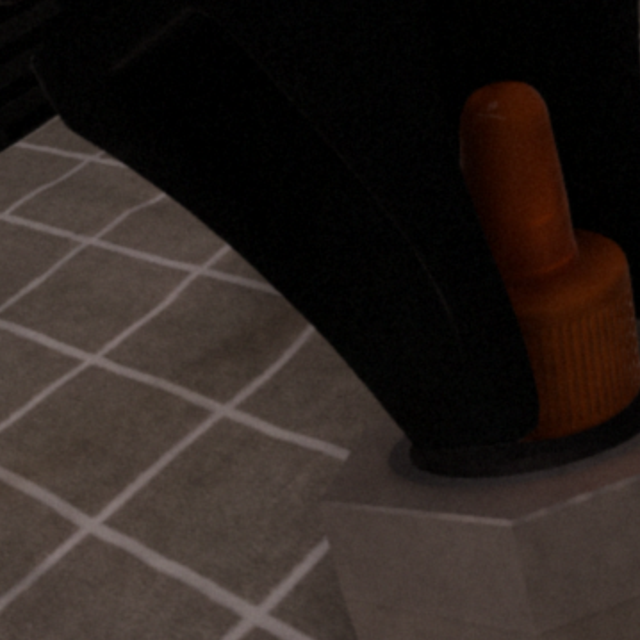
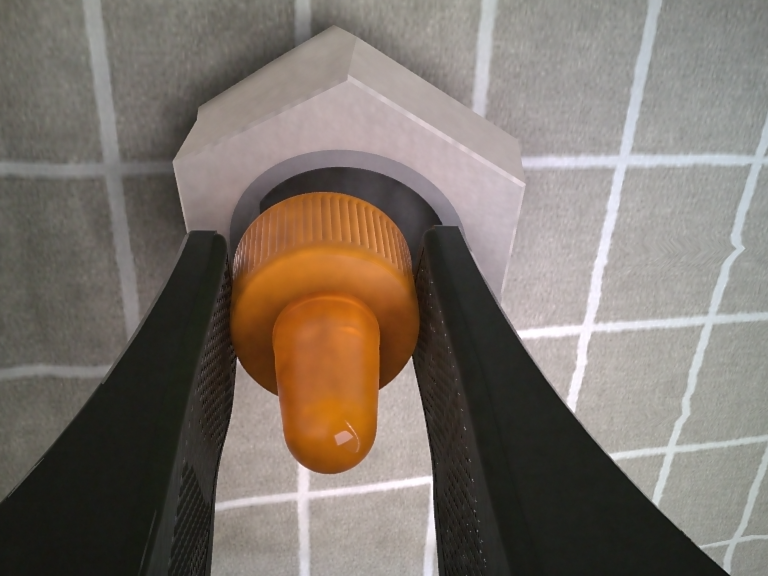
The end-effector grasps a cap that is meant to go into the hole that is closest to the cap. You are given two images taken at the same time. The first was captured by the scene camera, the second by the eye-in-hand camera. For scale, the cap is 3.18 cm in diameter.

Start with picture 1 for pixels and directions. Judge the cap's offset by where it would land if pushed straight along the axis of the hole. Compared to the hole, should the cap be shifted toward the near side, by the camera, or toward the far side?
Toward the near side, 3.1 mm.

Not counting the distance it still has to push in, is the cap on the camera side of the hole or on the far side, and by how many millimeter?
On the far side, 3.1 mm.

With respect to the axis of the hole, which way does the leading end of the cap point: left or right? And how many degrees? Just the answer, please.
Left, 4°

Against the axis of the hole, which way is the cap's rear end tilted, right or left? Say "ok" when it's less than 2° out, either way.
Right

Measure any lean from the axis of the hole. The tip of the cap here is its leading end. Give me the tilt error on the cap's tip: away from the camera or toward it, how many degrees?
Away from the camera, 15°

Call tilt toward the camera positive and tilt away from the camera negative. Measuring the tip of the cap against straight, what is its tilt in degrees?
-15°
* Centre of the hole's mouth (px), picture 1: (530, 427)
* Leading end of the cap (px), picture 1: (535, 384)
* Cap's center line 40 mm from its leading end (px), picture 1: (504, 130)
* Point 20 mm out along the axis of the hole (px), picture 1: (502, 301)
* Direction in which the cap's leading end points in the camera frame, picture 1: [0.20, 0.83, 0.51]
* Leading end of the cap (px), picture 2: (323, 273)
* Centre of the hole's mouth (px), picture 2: (347, 254)
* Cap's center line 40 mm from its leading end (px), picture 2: (332, 421)
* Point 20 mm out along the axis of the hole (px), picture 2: (335, 331)
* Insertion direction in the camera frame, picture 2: [0.06, -0.66, 0.75]
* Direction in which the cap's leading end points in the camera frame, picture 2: [-0.11, -0.49, 0.87]
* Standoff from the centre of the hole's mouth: 5.6 mm
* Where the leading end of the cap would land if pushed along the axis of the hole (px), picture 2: (327, 254)
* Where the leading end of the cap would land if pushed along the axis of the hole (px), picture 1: (542, 418)

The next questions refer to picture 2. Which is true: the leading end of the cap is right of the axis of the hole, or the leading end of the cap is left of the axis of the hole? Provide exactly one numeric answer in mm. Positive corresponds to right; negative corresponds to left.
-3.7

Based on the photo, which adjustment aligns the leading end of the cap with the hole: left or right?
Right

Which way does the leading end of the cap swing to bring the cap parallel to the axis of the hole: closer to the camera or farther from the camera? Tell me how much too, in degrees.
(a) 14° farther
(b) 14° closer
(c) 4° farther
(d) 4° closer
b

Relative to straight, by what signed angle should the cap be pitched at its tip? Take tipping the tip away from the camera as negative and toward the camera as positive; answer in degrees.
+14°

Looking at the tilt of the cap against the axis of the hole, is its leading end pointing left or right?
Left

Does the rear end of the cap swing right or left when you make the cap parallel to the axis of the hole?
Left
